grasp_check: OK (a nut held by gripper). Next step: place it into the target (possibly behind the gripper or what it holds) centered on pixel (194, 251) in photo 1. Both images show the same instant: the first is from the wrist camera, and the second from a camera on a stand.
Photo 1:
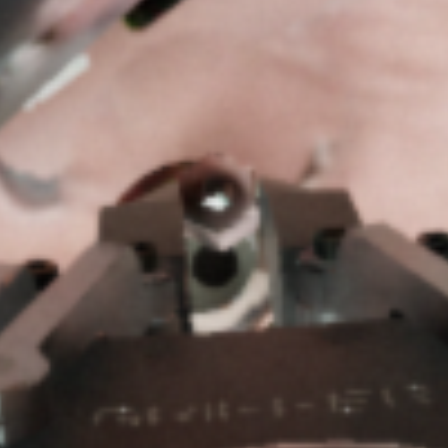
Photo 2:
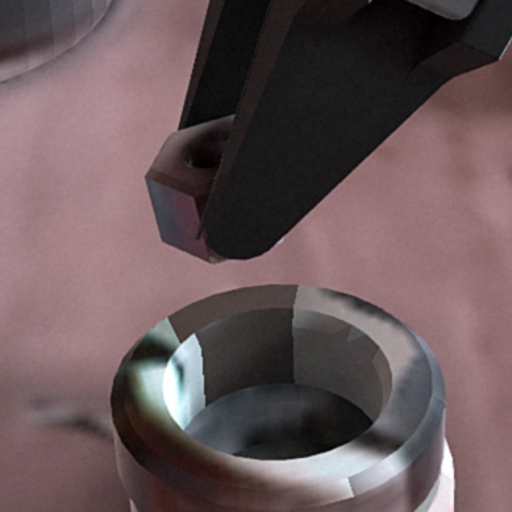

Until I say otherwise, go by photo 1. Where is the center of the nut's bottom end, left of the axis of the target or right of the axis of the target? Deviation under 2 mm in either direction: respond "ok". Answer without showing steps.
Right
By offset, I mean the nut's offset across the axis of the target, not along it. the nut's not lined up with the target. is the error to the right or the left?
to the right
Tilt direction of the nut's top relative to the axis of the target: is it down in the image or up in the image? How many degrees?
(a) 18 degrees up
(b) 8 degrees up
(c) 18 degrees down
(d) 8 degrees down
b
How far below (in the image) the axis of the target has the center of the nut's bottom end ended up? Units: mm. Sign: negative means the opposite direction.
-3.2
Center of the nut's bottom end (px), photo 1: (217, 212)
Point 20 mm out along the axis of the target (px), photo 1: (181, 228)
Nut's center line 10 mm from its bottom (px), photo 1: (217, 190)
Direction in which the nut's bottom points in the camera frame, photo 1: [0.04, 0.53, 0.85]
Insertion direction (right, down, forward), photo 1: [0.14, 0.39, 0.91]
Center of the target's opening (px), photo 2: (277, 381)
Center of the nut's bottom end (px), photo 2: (233, 226)
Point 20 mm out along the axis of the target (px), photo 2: (272, 240)
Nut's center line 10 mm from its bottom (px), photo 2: (214, 149)
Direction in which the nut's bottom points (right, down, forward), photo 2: [0.20, 0.81, 0.56]
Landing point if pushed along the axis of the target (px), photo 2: (239, 350)
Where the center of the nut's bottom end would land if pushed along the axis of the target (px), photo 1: (226, 234)
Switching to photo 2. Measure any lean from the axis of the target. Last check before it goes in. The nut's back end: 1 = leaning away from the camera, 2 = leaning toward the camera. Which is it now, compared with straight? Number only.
1
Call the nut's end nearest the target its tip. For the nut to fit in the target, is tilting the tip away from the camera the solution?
Yes
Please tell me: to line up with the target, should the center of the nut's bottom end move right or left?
Right
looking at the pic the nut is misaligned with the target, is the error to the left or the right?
to the left
